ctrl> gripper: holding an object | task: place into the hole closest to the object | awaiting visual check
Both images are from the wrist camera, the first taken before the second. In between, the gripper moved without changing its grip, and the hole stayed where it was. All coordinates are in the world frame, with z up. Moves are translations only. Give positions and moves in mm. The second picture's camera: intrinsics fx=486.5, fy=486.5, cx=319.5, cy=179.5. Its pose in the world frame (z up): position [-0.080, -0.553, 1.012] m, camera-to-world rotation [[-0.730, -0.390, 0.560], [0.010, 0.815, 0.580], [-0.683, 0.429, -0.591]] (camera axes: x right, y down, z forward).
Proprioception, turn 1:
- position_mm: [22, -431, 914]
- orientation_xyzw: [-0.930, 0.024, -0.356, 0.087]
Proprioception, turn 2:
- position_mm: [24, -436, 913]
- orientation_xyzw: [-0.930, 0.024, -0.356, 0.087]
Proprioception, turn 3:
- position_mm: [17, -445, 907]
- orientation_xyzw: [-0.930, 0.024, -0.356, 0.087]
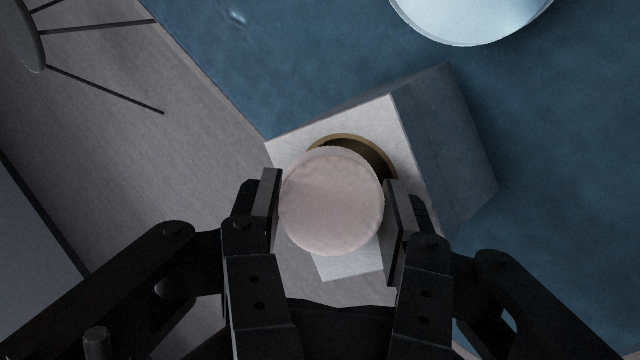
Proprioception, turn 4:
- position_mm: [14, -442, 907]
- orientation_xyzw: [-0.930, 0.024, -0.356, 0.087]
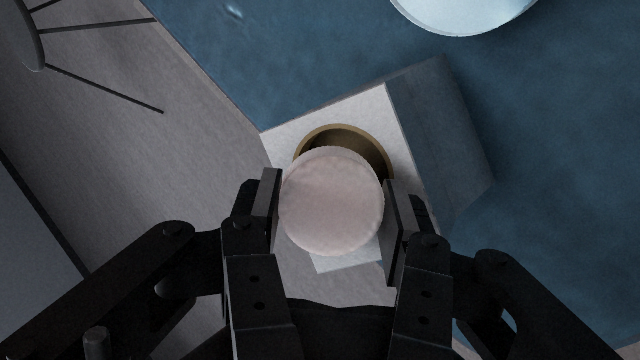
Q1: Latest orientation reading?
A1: [-0.930, 0.024, -0.356, 0.087]
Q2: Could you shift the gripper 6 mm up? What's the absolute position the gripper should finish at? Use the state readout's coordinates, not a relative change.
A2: [14, -442, 913]
